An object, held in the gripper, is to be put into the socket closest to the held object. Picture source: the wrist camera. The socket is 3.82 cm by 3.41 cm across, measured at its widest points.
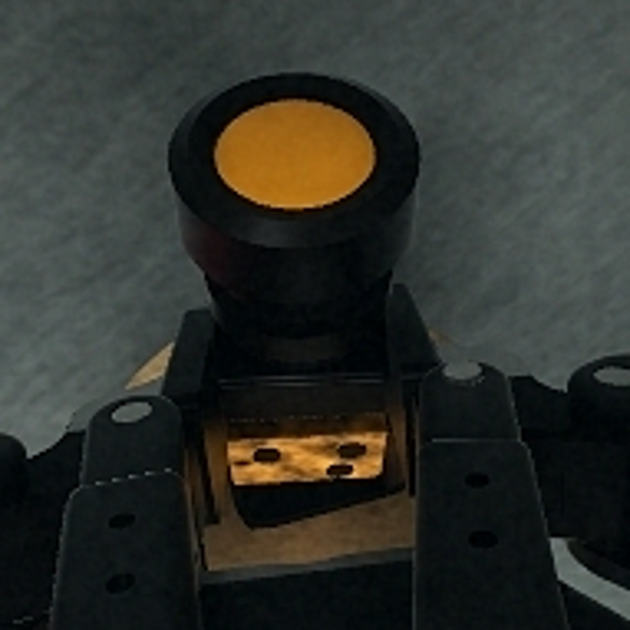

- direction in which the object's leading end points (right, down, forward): [-0.04, 0.59, 0.81]
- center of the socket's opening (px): (307, 433)
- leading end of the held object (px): (304, 405)
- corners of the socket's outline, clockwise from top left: (213, 389), (355, 357), (411, 482), (248, 526)
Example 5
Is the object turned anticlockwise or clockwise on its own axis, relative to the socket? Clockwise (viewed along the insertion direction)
clockwise
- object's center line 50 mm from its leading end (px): (298, 244)
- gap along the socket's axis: 14.9 mm
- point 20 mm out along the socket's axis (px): (302, 369)
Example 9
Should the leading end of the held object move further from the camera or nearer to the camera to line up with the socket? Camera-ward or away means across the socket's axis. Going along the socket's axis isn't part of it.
further
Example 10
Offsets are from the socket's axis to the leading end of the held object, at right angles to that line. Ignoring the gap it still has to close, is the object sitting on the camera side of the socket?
Yes
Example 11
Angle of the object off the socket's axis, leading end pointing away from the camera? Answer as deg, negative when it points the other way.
12.9
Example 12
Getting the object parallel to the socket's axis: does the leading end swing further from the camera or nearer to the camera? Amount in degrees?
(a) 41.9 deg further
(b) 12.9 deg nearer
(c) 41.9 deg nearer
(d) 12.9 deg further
b
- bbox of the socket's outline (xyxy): [213, 357, 411, 526]
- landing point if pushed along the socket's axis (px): (307, 452)
